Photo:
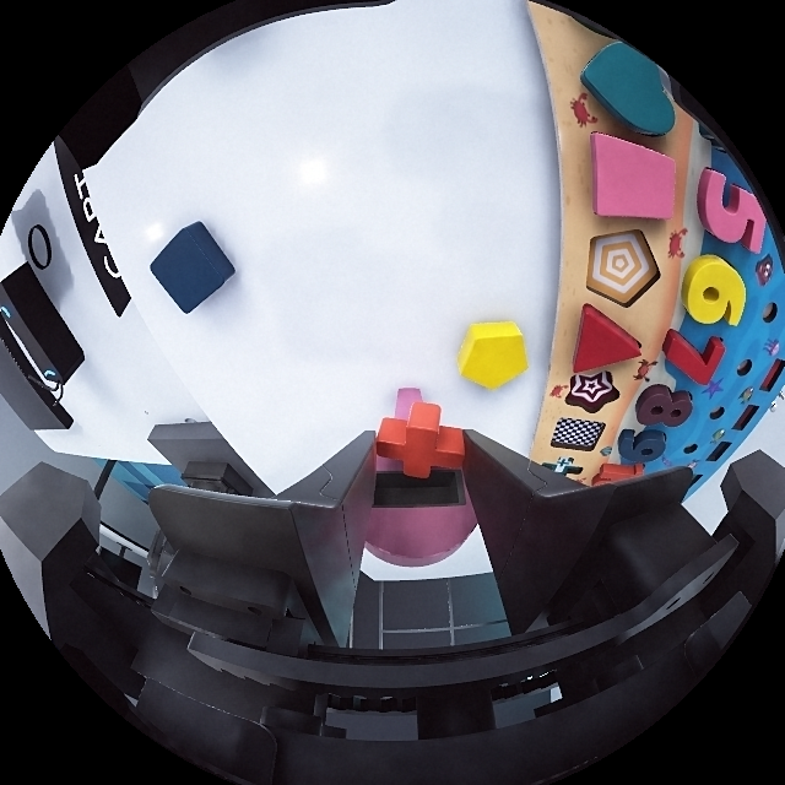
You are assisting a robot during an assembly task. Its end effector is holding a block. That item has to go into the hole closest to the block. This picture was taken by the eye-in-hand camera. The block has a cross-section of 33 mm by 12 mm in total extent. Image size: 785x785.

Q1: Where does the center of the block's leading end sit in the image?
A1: (417, 465)

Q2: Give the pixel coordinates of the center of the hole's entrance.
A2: (414, 488)

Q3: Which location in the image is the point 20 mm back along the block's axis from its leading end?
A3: (421, 437)

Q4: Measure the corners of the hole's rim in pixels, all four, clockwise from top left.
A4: (372, 473), (454, 471), (459, 502), (371, 504)

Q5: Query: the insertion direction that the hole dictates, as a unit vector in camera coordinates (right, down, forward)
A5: [0.00, 0.71, 0.70]

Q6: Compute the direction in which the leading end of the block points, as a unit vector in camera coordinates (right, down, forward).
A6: [-0.01, 0.71, 0.70]

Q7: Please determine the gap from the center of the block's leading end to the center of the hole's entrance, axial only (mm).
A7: 4.4 mm

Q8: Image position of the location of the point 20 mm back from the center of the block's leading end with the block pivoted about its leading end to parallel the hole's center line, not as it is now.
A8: (421, 437)

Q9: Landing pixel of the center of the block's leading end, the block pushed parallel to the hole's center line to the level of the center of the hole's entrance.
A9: (417, 470)

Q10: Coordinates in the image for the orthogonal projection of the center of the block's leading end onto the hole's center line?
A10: (415, 483)

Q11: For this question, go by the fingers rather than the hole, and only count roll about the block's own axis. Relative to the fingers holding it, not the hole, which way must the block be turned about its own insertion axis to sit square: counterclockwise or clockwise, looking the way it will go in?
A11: Counterclockwise

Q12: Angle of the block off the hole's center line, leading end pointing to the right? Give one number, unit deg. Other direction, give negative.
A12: 0

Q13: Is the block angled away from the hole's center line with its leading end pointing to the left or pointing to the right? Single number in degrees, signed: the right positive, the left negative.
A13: 0

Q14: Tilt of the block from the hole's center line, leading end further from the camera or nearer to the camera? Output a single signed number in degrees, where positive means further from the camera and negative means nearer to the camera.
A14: 0

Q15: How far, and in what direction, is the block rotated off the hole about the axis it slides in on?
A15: 12 degrees clockwise

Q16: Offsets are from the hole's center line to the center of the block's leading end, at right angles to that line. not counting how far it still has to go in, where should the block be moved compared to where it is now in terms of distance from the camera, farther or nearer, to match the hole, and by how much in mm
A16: nearer, 8.8 mm

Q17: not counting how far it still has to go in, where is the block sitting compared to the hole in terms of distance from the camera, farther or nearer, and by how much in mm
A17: farther, 8.8 mm
